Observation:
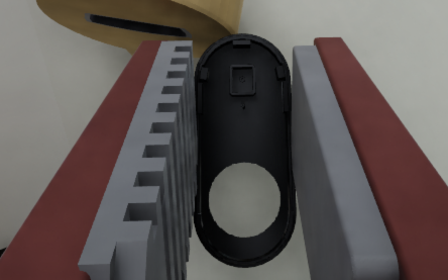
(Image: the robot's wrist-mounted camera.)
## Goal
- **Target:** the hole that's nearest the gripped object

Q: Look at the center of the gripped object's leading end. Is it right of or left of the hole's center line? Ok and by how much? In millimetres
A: 16 mm right
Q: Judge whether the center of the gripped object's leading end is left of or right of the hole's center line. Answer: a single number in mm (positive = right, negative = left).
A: 16
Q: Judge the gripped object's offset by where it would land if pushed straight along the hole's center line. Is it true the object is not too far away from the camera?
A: Yes
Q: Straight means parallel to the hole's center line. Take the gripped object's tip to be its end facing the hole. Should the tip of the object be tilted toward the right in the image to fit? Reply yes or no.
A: yes
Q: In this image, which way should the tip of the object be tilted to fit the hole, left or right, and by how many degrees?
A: Right, 11 degrees
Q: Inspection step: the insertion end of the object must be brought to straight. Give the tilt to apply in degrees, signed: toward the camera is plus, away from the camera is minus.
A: -2°
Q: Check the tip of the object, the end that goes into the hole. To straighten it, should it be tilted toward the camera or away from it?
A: Away from it
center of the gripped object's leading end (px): [241, 33]
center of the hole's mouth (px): [137, 26]
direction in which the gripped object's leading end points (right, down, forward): [-0.02, -0.97, 0.26]
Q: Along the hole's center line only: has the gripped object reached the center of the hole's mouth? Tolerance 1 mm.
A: yes
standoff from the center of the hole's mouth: 0 mm
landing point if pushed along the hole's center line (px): [241, 32]
